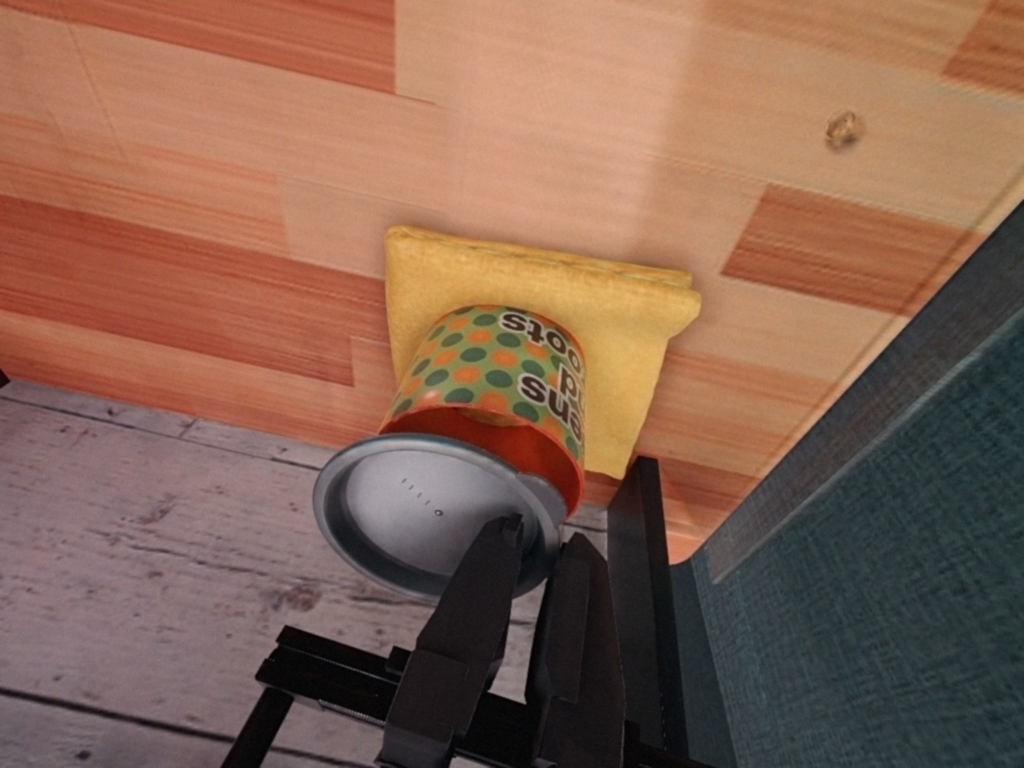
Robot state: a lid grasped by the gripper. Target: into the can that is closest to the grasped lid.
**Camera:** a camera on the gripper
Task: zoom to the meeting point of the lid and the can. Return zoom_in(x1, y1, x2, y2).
zoom_in(270, 278, 760, 768)
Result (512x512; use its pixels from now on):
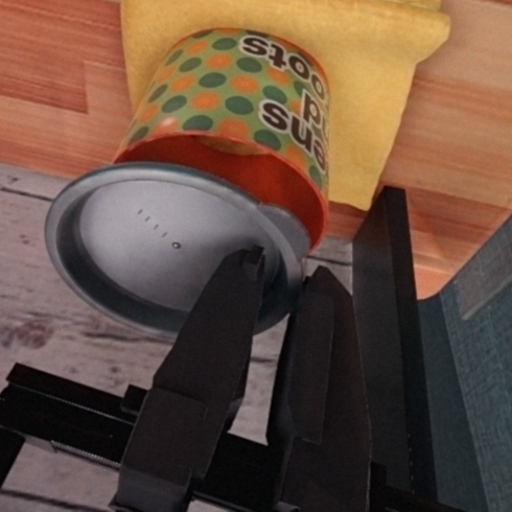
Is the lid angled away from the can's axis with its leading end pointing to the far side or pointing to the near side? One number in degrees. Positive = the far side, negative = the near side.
8
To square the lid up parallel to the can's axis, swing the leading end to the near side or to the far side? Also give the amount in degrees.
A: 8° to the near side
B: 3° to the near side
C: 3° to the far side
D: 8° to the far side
A
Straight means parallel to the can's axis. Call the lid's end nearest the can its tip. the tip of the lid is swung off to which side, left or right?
right
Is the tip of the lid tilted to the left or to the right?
The tip is tilted to the right.
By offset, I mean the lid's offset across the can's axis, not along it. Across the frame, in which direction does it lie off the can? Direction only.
left
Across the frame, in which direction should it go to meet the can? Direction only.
right
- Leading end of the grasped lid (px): (178, 247)
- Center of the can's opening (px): (214, 213)
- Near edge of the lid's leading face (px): (196, 171)
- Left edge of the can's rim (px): (108, 185)
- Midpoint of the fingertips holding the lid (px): (281, 279)
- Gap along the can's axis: 1.29 cm
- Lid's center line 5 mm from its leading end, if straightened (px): (173, 264)
